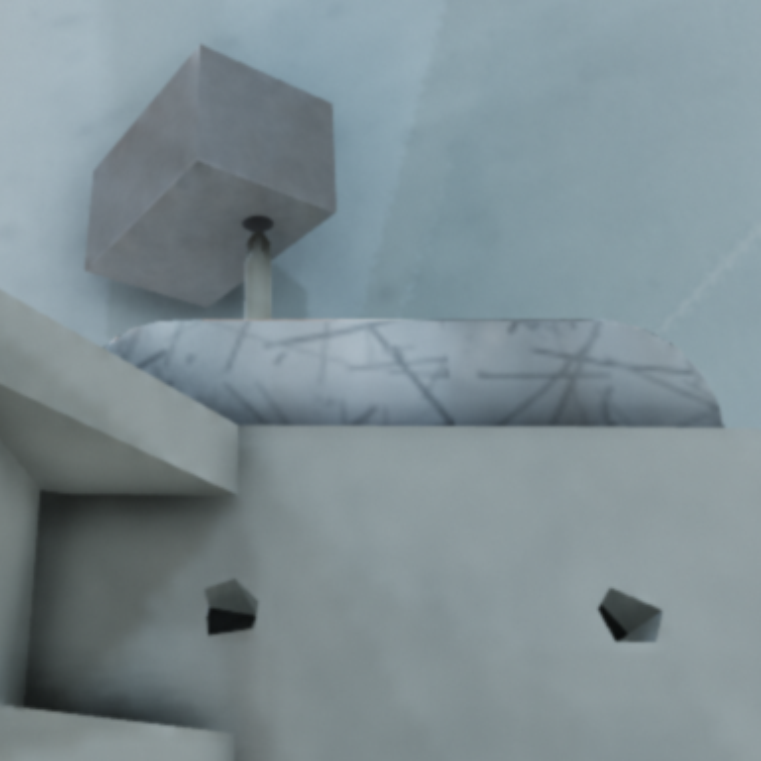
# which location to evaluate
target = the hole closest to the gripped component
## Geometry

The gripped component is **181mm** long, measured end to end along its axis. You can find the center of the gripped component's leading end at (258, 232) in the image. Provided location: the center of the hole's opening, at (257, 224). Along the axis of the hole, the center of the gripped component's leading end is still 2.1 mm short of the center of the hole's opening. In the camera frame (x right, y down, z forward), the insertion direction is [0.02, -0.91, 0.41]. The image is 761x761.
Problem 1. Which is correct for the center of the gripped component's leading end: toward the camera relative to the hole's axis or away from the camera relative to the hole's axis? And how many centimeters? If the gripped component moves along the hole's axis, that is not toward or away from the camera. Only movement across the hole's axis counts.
0.03 cm toward
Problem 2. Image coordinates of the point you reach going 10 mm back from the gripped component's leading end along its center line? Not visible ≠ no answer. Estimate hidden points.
(258, 274)
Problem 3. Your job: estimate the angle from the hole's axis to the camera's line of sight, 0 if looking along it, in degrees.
58
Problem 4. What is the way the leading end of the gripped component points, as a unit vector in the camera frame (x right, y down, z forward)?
[0.03, -0.90, 0.44]
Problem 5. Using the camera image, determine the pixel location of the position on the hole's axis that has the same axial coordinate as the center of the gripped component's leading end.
(257, 232)
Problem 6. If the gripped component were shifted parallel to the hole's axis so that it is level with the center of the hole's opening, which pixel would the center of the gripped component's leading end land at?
(258, 223)
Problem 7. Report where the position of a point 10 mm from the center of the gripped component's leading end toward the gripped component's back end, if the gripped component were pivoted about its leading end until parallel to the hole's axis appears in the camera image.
(258, 275)
